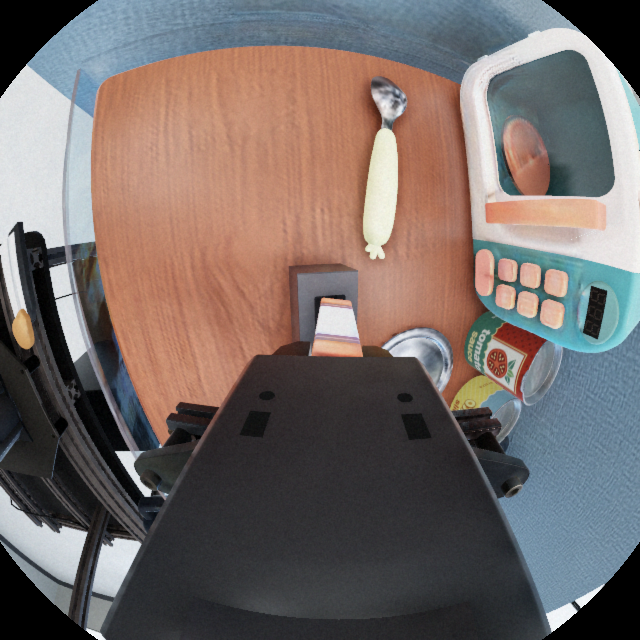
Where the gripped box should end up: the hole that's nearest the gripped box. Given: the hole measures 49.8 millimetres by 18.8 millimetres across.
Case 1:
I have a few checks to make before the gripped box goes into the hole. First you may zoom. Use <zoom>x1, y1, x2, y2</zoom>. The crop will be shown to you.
<zoom>280, 270, 440, 430</zoom>
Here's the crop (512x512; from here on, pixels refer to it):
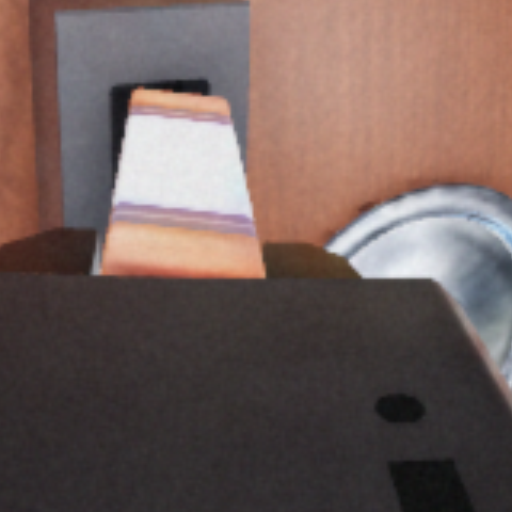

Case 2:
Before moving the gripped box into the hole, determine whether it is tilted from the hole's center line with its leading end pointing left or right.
Right

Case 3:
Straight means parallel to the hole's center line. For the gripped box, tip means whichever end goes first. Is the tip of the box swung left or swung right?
It's swung right.

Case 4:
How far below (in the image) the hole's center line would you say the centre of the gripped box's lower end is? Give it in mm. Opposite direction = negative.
-0.3

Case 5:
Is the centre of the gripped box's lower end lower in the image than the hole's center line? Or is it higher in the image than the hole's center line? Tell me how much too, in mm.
0.3 mm higher

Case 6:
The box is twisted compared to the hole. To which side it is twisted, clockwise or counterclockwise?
Clockwise

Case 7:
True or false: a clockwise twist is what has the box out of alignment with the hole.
True

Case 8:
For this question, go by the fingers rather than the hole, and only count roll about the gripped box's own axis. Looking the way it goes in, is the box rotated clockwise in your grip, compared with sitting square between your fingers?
Yes

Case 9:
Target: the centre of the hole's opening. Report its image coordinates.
x=161, y=209

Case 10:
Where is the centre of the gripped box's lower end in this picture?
x=165, y=216

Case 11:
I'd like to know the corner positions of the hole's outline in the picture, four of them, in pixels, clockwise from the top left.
x=109, y=85, x=209, y=78, x=205, y=317, x=115, y=329

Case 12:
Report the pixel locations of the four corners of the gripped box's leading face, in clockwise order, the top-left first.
x=132, y=86, x=228, y=96, x=193, y=332, x=108, y=323

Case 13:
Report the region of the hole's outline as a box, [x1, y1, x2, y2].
[109, 78, 209, 329]

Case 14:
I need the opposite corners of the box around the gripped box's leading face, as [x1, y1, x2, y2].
[108, 86, 228, 332]

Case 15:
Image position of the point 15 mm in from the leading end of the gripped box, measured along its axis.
x=164, y=251

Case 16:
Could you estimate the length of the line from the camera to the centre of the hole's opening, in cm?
16.3 cm

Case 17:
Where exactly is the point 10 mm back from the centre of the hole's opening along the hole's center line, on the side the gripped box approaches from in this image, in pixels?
x=176, y=230

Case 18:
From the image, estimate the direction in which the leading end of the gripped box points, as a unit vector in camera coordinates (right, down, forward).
[0.05, -0.33, 0.94]

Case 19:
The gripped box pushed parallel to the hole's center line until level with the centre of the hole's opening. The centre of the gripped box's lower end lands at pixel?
x=159, y=208

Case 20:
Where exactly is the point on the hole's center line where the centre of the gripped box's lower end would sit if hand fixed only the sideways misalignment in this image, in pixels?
x=167, y=217
